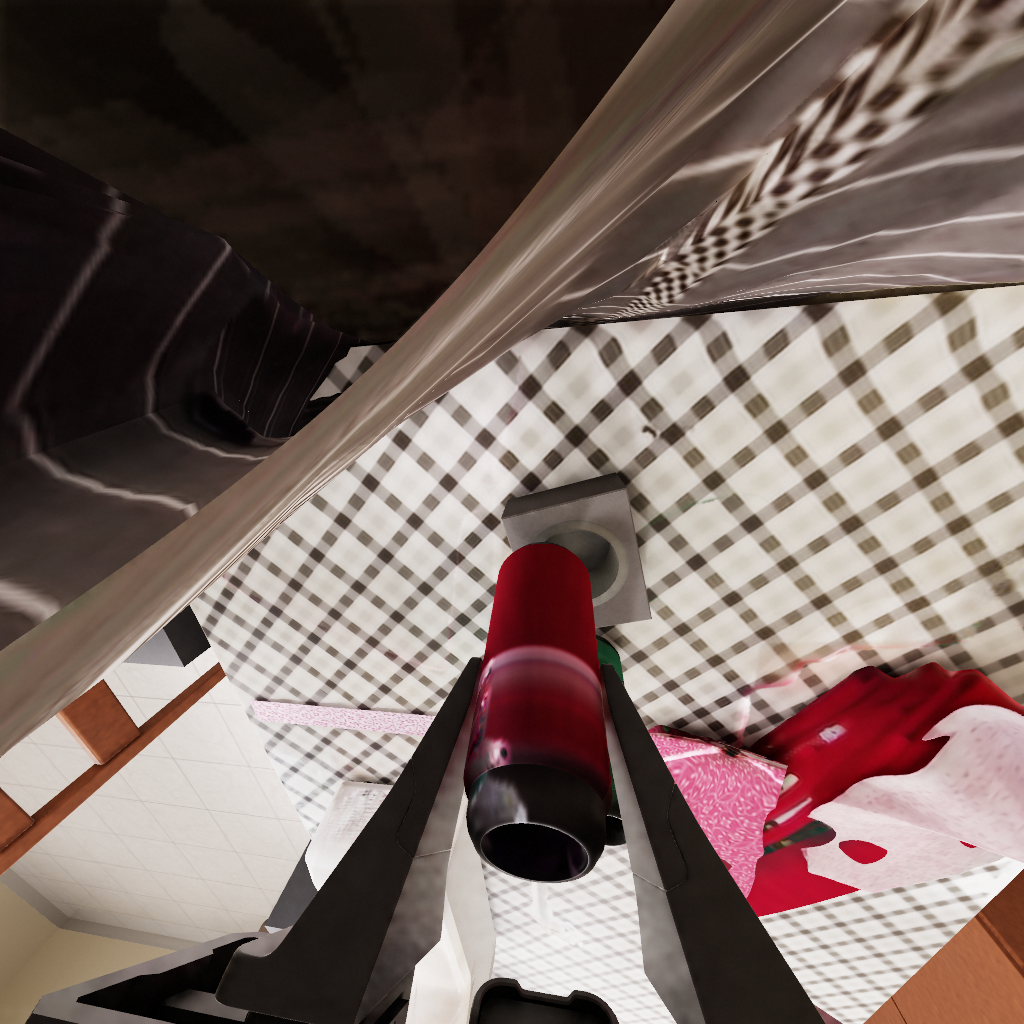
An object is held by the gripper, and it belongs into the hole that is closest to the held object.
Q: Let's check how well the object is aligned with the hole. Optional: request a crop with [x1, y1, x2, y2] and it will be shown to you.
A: [270, 460, 800, 990]
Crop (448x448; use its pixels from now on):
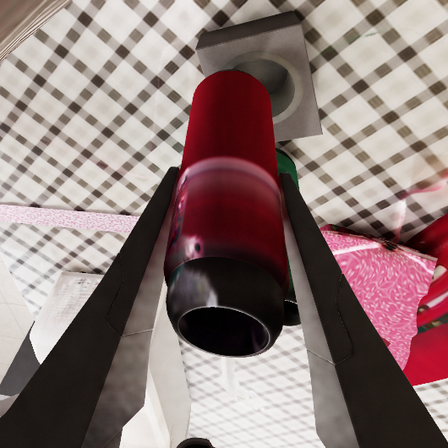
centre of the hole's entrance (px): [258, 90]
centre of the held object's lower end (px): [231, 98]
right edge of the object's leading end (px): [265, 97]
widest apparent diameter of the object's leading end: 67 px
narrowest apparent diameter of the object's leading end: 56 px
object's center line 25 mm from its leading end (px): [230, 122]
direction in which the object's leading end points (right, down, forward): [0.11, -0.37, 0.92]
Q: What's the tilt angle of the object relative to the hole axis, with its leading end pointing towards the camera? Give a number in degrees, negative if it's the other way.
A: 1
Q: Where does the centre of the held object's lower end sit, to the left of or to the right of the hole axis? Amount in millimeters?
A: 19.2 mm left
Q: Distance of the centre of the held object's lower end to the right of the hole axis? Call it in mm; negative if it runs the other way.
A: -19.2
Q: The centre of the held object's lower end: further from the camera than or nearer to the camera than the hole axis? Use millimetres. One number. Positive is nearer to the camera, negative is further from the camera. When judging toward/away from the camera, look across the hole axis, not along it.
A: 6.5
